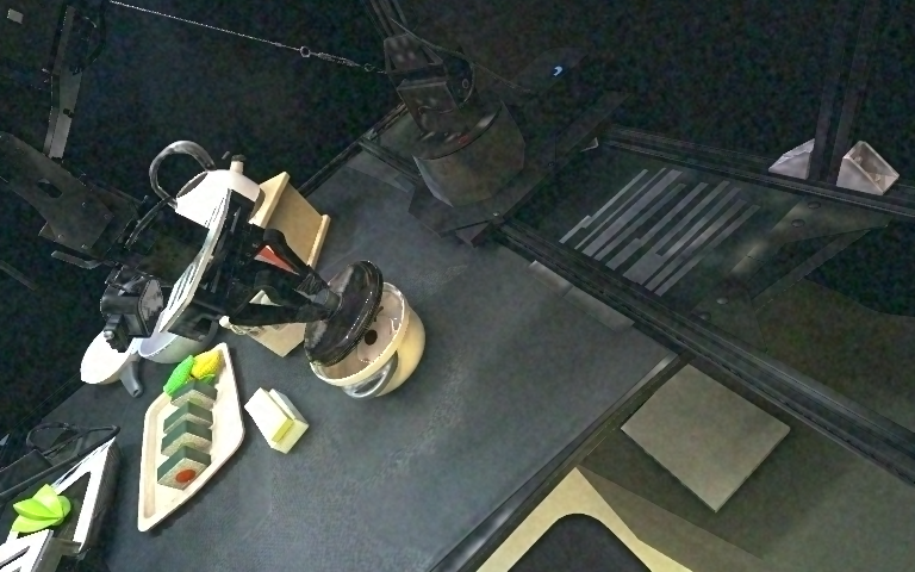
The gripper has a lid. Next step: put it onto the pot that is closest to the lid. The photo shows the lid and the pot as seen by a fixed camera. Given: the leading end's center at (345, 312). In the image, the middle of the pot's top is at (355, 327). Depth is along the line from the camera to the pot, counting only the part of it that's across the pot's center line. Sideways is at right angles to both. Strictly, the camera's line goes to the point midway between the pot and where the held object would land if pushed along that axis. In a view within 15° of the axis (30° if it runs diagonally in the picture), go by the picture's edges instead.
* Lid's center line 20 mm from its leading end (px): (328, 304)
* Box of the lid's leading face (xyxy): [310, 263, 383, 367]
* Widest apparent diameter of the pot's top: 119 px
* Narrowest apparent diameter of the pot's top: 69 px
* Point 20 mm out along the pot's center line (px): (342, 317)
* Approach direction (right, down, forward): [0.45, 0.59, 0.67]
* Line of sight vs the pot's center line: 53°
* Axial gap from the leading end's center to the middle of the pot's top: 14.8 mm
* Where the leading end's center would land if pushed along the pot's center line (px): (354, 320)
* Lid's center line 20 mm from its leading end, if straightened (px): (332, 301)
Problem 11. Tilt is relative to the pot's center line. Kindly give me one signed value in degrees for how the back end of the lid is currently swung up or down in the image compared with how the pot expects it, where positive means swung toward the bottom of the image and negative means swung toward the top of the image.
+12°
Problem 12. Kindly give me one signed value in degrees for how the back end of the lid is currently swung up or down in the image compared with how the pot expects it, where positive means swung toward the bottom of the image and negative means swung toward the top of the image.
+12°
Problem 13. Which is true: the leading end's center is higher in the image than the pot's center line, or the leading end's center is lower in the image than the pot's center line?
Higher
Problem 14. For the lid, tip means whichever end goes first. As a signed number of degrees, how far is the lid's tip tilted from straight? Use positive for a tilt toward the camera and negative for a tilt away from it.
+7°
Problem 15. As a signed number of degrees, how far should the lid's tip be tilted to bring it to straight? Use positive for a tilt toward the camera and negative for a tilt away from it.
-7°
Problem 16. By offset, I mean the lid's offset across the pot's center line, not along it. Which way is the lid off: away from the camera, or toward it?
away
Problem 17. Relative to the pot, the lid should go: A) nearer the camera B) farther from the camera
A
